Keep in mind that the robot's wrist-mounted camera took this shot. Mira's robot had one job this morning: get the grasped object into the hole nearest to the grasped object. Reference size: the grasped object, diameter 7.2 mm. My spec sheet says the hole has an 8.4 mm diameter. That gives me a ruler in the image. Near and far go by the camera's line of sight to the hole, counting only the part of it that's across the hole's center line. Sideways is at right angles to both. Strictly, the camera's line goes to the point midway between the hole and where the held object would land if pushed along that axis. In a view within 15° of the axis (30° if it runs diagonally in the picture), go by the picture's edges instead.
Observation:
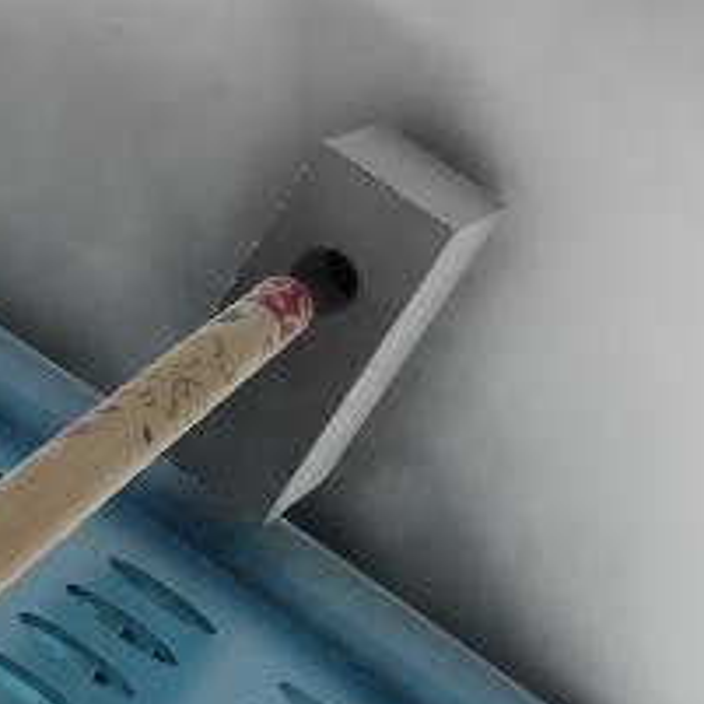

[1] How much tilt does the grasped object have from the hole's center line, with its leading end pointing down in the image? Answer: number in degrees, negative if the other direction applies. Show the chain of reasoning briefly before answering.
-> Leading end at (284, 304)
50 mm back along its center line: (156, 407)
If it were straight, that would be at (138, 376)
The difference has a component of 35.7 px down in the image
At about 10.15 px/mm, that's 35.7 / 10.15 = 3.5 mm
Its tail end leans asin(3.5 / 50) = 4° that way, so its leading end points up in the image
Final answer: -4

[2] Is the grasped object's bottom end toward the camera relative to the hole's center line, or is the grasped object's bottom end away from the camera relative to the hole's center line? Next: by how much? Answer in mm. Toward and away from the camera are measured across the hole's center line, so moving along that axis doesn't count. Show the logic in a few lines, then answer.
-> Leading end at (284, 304), hole at (323, 281)
Gap along the axis ≈ 11.9 mm
Pushed straight in, it lands at (313, 290)
Its miss has a component of 13.2 px away from the camera
Scale that way ≈ 7.83 px/mm
Offset = 13.2 / 7.83 = 1.7 mm
Final answer: 1.7 mm away

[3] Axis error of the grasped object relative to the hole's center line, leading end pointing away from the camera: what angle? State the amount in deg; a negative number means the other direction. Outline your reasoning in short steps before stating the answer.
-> Leading end at (284, 304)
50 mm back along its center line: (156, 407)
If it were straight, that would be at (138, 376)
The difference has a component of 1.8 px toward the camera
At about 9.29 px/mm, that's 1.8 / 9.29 = 0.2 mm
Its tail end leans asin(0.2 / 50) = 0° that way
Final answer: 0

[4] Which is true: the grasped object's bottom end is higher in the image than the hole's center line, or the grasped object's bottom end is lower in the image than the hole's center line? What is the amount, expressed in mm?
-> 0.4 mm lower

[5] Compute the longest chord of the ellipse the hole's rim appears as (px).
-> 71

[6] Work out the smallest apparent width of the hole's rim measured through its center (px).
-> 66

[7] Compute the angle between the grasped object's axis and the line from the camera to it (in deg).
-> 19

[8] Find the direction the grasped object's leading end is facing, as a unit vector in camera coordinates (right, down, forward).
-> [0.38, -0.14, 0.92]
